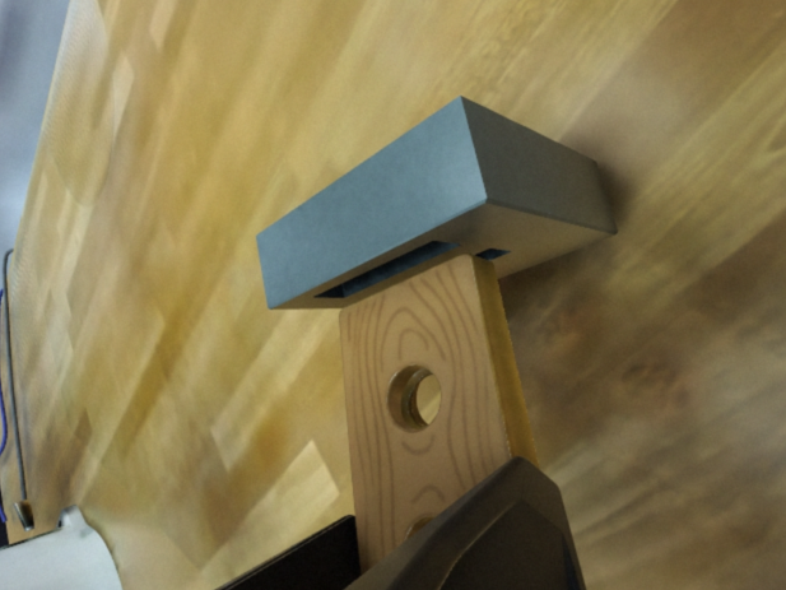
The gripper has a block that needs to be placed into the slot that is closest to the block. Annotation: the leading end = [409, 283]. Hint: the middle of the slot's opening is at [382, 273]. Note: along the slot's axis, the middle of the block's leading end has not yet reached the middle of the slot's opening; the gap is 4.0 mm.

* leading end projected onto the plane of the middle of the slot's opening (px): [405, 267]
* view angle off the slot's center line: 75.6°
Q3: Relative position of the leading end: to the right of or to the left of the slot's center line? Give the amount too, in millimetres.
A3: right, 5.8 mm
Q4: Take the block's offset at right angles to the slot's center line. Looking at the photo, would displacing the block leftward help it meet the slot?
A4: Yes
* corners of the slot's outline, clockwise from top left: [311, 297], [431, 240], [463, 244], [344, 297]
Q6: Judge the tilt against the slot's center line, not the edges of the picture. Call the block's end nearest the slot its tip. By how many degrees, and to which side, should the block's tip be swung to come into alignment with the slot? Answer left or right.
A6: 3.8 degrees, left
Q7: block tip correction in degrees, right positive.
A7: -3.8
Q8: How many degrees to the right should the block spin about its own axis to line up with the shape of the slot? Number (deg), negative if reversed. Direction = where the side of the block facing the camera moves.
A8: -3.9
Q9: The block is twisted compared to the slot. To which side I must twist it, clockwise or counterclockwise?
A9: Counterclockwise
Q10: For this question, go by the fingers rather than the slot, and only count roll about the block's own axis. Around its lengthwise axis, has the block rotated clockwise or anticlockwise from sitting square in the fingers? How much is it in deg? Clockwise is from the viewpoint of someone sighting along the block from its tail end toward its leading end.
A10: clockwise, 0.1°
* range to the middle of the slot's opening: 12.7 cm
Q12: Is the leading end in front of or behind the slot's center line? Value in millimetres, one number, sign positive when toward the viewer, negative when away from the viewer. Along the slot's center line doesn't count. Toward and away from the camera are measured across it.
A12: 0.4
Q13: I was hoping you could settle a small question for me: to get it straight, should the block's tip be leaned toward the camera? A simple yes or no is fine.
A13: Yes
